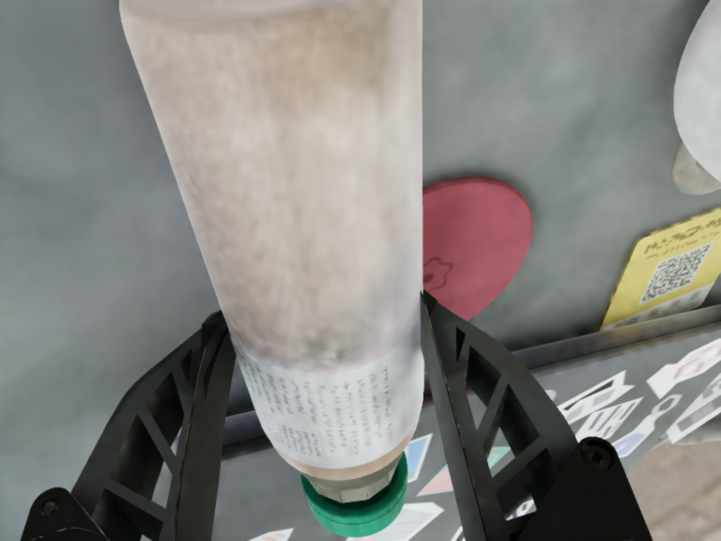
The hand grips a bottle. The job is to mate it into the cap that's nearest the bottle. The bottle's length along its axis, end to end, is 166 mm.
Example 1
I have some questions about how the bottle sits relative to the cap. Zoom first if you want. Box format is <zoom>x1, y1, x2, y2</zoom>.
<zoom>120, 131, 530, 541</zoom>
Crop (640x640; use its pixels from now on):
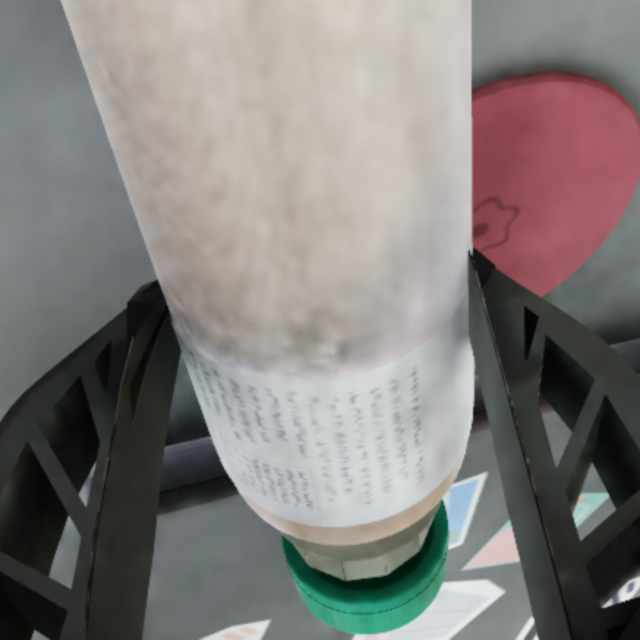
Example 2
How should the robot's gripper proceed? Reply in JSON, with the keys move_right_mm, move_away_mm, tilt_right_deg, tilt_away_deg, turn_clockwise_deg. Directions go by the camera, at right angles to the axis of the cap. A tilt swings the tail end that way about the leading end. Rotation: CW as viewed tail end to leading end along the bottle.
{"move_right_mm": 0.6, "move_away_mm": 2.9, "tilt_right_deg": 0, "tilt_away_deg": 3, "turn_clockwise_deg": 0}
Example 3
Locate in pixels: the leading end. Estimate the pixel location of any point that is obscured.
(359, 508)
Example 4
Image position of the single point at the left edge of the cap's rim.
(294, 535)
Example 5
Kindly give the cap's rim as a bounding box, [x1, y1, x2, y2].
[294, 464, 434, 589]
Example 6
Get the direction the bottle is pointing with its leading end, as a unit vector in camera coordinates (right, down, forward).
[0.08, 0.72, 0.69]
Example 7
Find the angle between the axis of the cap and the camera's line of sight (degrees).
32
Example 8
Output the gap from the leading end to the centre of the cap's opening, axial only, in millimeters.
11.4
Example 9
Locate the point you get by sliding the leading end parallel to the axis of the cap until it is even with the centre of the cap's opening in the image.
(363, 534)
